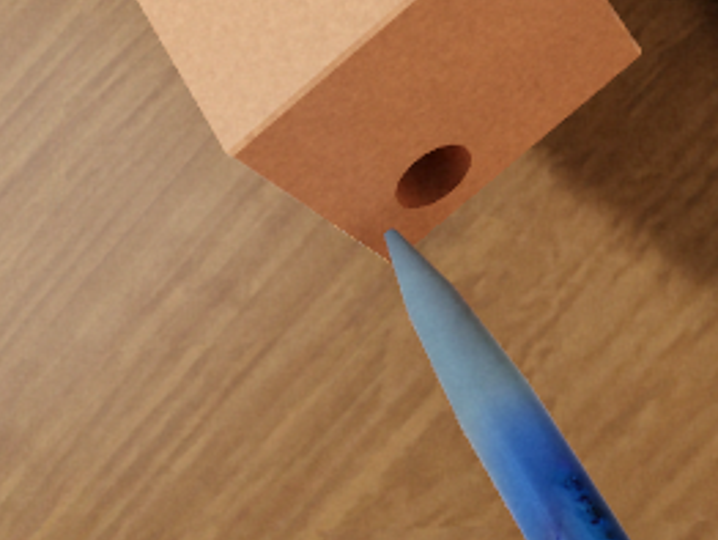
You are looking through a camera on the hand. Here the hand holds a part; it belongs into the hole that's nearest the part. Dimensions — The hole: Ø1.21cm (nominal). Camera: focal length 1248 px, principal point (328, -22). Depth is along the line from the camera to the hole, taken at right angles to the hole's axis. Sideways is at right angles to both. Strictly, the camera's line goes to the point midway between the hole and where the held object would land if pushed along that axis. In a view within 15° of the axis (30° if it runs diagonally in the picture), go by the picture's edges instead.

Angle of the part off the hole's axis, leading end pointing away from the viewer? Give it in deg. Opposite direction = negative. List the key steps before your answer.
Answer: If it were straight, the part would be seen about 60° from end-on
It's seen about 53° from end-on
Its rear end leans 60 - 53 = 7° toward the viewer, so its leading end points away from the viewer
Final answer: +7
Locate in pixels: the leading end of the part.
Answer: (390, 233)
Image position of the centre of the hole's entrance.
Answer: (433, 176)
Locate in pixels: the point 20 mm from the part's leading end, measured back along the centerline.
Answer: (458, 344)
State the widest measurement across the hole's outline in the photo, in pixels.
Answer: 88 px
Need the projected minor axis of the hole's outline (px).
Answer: 46 px
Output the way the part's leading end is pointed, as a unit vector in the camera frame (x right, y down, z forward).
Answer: [-0.39, -0.55, 0.74]
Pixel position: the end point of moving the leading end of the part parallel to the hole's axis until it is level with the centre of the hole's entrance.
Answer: (381, 219)
